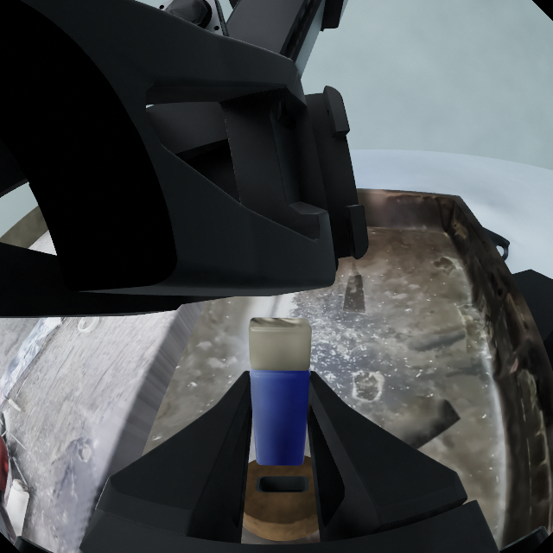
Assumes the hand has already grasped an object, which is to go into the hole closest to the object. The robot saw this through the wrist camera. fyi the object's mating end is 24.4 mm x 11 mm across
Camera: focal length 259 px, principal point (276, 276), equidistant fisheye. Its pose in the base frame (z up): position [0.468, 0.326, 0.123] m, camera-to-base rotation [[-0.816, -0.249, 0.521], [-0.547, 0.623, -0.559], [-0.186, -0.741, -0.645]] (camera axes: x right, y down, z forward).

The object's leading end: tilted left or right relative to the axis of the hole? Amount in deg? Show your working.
Leading end at (279, 459)
50 mm back along its center line: (281, 386)
If it were straight, that would be at (272, 378)
The difference has a component of 8.4 px right
At about 2.35 px/mm, that's 8.4 / 2.35 = 3.6 mm
Its tail end leans asin(3.6 / 50) = 4° that way, so its leading end points left
Answer: left, 4°
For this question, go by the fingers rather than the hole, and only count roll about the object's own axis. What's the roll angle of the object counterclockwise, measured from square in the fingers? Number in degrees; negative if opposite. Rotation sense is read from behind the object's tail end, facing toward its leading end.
-2
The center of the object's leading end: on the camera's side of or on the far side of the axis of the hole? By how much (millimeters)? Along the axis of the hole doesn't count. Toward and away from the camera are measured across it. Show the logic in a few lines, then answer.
Leading end at (279, 459), hole at (282, 484)
Gap along the axis ≈ 17.2 mm
Pushed straight in, it lands at (281, 480)
Its miss has a component of 3.8 px away from the camera
Scale that way ≈ 1.23 px/mm
Offset = 3.8 / 1.23 = 3.1 mm
Answer: far side, 3.1 mm
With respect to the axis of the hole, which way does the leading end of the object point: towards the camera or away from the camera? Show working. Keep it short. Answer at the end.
If it were straight, the object would be seen about 47° from end-on
It's seen about 38° from end-on
Its tail end leans 47 - 38 = 9° towards the camera, so its leading end points away from the camera
Answer: away
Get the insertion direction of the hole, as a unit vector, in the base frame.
[-0.28, 0.55, -0.78]
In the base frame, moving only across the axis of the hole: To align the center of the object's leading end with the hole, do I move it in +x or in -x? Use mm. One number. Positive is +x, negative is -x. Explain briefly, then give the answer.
Move right ≈ 0.0 mm, along [-0.77, -0.62, -0.16]
Move away from the camera ≈ -3.1 mm, along [0.57, -0.56, -0.60]
x: 0.0 × -0.77 + -3.1 × 0.57 = -1.8 mm
Answer: -1.8
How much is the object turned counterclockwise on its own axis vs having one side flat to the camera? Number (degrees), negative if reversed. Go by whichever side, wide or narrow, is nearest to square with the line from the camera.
0
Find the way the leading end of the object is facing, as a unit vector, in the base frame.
[-0.13, 0.50, -0.85]
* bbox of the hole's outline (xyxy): [259, 476, 305, 491]
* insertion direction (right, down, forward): [0.07, 1.00, 0.05]
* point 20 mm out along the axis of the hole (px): (279, 460)
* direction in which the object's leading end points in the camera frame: [-0.01, 0.98, 0.20]
